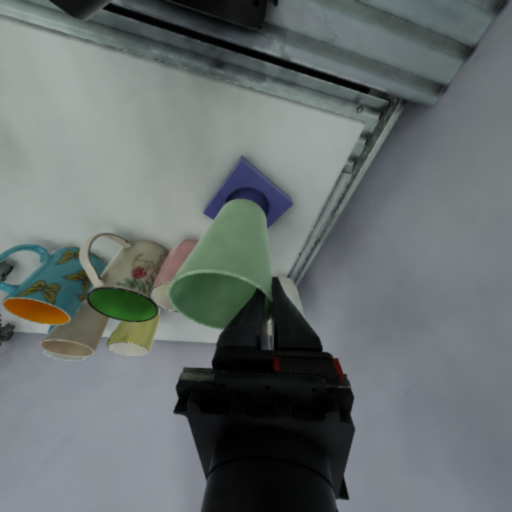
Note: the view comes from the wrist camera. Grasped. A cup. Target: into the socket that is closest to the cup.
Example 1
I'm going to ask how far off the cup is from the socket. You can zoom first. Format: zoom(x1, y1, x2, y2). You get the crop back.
zoom(110, 160, 350, 400)
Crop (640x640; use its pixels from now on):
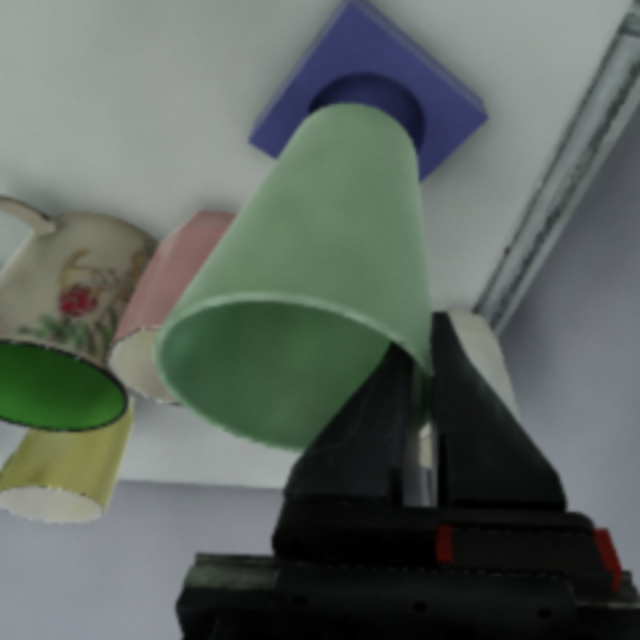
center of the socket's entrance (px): [365, 130]
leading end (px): [355, 158]
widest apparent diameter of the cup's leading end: 124 px
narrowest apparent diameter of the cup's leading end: 103 px
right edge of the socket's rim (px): [425, 132]
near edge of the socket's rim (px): [367, 72]
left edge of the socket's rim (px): [305, 128]
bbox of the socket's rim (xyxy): [305, 73, 425, 179]
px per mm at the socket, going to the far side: 1.6
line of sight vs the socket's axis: 30.1°
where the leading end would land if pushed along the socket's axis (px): [356, 113]
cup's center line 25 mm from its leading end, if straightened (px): [354, 189]
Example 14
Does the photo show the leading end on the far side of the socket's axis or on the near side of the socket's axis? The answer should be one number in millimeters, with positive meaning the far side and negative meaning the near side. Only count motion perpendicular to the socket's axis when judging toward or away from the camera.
-11
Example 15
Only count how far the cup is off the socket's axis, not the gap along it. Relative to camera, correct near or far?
Far
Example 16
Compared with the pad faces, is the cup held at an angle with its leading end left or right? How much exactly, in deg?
2.3° right
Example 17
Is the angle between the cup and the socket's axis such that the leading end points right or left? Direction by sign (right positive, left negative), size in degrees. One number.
7.4
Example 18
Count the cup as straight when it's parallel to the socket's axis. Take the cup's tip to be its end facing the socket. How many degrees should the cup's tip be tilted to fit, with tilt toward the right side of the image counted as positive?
-7.4°
